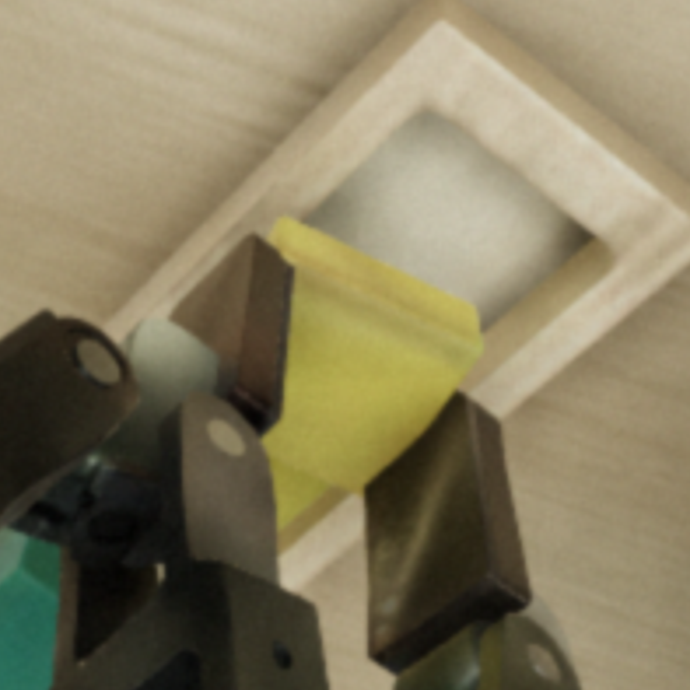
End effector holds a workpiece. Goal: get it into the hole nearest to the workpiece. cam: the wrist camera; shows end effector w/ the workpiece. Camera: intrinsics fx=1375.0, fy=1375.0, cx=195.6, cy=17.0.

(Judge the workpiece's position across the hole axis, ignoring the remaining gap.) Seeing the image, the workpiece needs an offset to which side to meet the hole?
The right

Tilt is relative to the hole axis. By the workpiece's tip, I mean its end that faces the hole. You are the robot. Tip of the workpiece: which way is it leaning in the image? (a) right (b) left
b

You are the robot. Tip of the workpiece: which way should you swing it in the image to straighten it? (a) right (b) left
a

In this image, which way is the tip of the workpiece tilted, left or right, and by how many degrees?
Left, 3.2 degrees

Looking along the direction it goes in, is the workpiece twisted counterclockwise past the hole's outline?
Yes.

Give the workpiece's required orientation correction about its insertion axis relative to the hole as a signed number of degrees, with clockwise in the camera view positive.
11.6°

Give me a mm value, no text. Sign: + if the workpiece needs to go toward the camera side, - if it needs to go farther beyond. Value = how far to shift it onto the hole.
7.3

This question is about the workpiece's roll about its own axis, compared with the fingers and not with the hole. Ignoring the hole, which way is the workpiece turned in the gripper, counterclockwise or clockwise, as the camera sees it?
It's turned counterclockwise in the gripper.

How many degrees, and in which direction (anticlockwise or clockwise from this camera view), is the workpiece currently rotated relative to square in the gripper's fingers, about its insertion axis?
12.8°, anticlockwise
